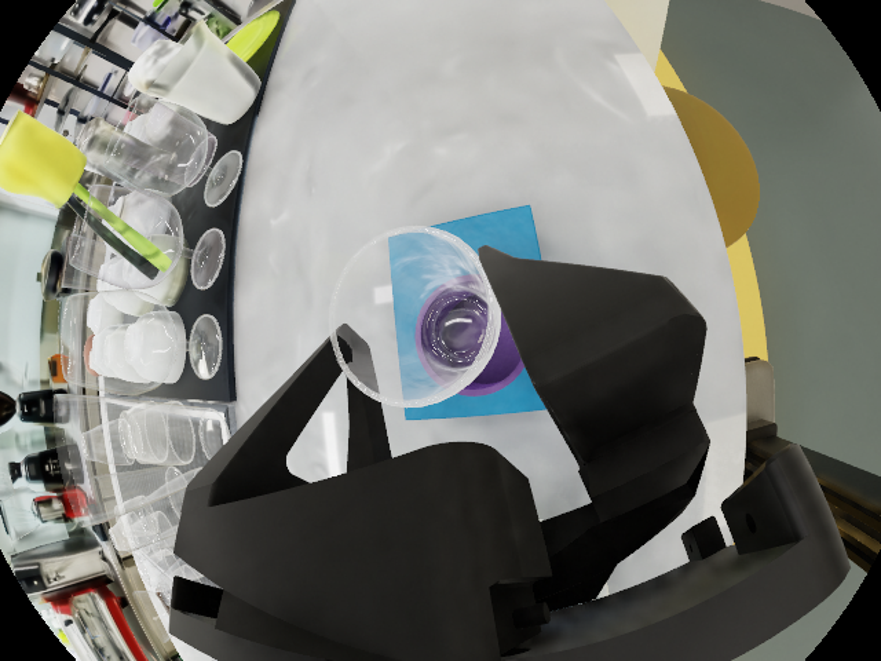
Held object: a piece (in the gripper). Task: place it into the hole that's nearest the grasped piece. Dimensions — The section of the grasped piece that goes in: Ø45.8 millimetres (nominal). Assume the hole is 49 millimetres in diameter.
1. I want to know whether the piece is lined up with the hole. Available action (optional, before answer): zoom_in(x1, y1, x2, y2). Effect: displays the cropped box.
zoom_in(370, 230, 620, 480)
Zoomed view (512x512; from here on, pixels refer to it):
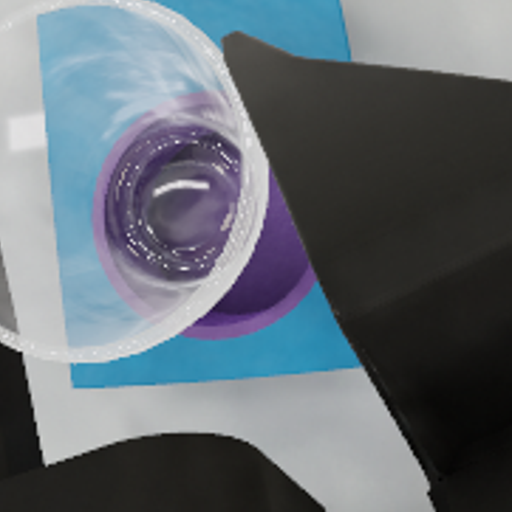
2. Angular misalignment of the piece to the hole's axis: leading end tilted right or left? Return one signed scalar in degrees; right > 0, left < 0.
0
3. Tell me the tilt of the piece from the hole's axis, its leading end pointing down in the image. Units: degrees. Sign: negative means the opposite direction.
+1
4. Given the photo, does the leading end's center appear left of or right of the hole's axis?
Left
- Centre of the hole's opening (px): [208, 213]
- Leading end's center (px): [183, 204]
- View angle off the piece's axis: 17 deg
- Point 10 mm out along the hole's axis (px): [197, 211]
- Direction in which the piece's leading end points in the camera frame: [0.33, 0.08, 0.94]
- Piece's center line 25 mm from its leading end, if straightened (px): [146, 194]
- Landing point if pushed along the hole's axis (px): [187, 205]
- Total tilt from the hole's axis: 1 deg
